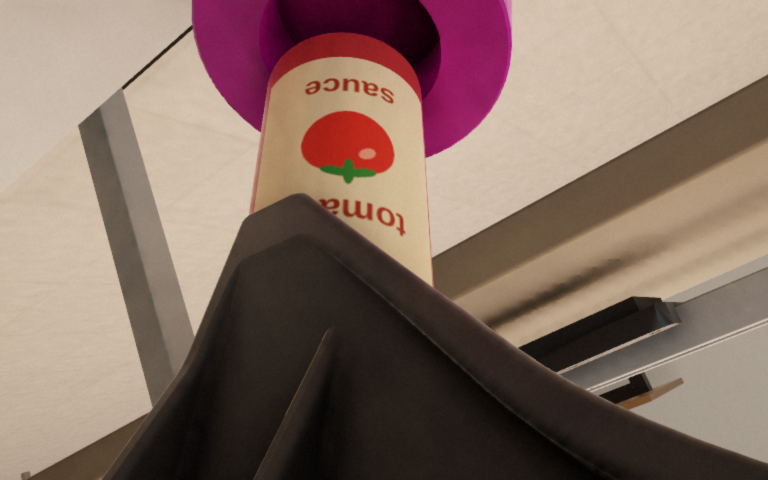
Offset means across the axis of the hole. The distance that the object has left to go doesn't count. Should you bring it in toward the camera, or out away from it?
In toward the camera
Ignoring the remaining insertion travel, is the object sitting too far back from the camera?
Yes.
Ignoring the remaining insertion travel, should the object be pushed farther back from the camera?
No.
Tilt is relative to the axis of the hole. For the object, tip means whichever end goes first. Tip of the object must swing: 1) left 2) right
2
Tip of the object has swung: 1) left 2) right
1
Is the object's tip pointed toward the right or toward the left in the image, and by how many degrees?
Toward the left, 7°
